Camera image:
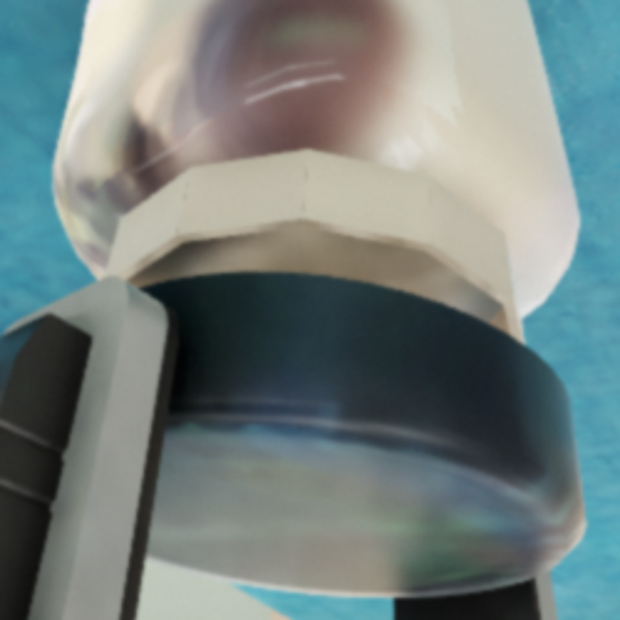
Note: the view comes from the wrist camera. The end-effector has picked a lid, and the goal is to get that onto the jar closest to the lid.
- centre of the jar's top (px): (308, 355)
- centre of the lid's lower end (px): (301, 410)
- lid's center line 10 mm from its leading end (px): (291, 490)
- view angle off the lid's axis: 67°
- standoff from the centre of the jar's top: 11.0 mm
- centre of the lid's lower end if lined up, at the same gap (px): (303, 429)
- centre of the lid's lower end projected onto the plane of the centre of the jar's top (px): (306, 335)
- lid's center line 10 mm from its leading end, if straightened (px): (295, 488)

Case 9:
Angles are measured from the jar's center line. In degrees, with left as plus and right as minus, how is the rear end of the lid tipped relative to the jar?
+3°

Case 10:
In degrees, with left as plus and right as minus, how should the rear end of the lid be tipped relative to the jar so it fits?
-3°

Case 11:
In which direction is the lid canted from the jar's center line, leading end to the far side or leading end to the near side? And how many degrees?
4° to the near side

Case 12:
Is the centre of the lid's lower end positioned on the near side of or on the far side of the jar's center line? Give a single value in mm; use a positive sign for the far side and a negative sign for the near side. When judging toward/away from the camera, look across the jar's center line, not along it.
-5.2

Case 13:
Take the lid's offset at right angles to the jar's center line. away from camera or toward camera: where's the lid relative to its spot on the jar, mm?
toward camera, 5.2 mm
